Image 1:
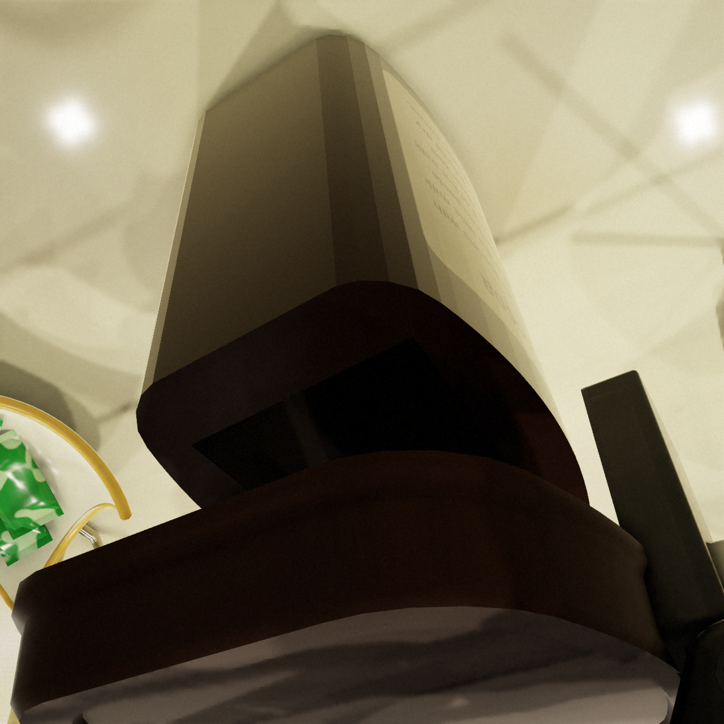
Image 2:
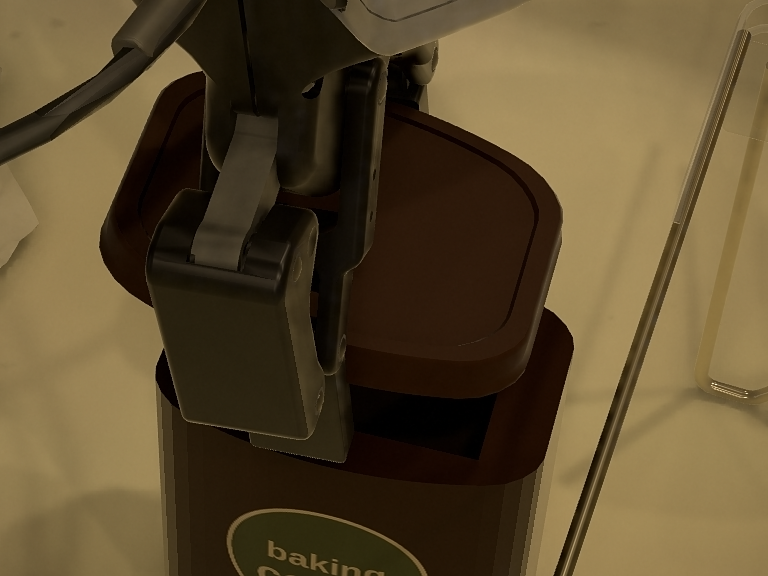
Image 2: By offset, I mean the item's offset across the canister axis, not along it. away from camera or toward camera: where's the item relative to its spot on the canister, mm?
away from camera, 6.4 mm
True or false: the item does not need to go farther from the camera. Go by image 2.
True
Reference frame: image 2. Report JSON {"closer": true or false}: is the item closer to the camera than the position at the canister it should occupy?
{"closer": false}
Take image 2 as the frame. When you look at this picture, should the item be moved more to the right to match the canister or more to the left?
right
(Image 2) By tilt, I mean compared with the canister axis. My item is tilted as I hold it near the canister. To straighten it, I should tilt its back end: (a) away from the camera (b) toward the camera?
a
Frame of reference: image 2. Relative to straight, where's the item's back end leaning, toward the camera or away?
It's leaning toward the camera.
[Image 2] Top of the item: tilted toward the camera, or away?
Toward
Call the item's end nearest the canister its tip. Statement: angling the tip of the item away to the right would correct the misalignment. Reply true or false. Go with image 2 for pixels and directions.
true
